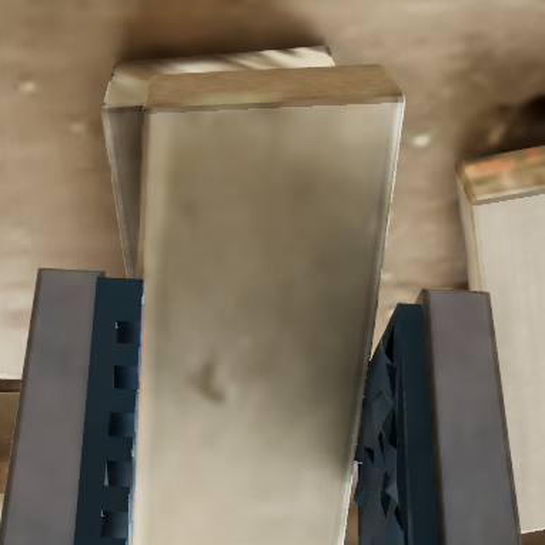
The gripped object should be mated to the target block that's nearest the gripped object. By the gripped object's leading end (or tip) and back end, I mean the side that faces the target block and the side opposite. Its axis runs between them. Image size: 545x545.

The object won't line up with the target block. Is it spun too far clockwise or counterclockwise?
It's spun 10° too far clockwise.
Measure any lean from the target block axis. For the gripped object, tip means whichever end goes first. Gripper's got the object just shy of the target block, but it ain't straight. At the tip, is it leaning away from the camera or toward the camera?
Away
